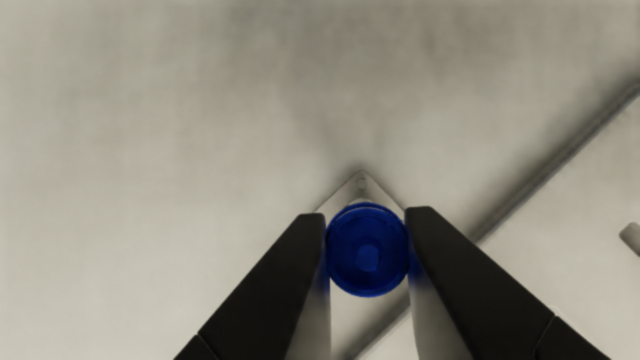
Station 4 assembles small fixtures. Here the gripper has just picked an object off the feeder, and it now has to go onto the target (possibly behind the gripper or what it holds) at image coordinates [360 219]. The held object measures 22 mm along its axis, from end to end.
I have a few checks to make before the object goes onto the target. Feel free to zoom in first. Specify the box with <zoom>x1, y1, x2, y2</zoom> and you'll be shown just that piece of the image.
<zoom>290, 130, 480, 320</zoom>
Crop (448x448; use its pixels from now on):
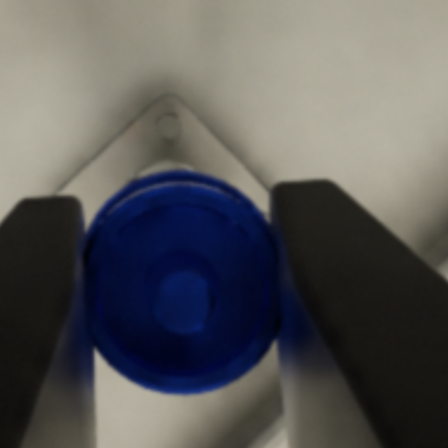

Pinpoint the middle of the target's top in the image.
[166, 210]

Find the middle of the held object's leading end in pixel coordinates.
[178, 269]

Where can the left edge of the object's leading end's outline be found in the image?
[79, 269]

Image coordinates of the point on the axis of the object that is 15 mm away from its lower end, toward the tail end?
[181, 290]

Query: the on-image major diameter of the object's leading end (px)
200

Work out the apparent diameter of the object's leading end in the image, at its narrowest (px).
197

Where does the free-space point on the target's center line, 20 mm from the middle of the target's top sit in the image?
[167, 193]

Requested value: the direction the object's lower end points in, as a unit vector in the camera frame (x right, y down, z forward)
[0.06, 0.01, 1.00]

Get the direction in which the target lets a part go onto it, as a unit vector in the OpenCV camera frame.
[0.06, 0.12, 0.99]

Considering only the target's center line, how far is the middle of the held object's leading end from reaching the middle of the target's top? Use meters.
Hard to tell when looking along the axis: roughly 0.0090 to 0.0230 m. A look from the side would settle it.

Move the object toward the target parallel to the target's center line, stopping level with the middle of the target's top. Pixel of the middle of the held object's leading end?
[176, 272]

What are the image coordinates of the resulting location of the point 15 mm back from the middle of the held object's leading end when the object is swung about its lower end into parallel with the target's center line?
[181, 264]

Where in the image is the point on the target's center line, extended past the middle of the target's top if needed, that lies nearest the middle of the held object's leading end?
[167, 200]

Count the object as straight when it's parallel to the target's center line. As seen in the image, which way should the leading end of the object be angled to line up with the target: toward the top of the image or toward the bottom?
bottom

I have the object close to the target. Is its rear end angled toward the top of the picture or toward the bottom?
Bottom

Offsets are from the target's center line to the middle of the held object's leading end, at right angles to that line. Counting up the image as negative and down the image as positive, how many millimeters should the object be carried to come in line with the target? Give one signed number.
-5.1 mm
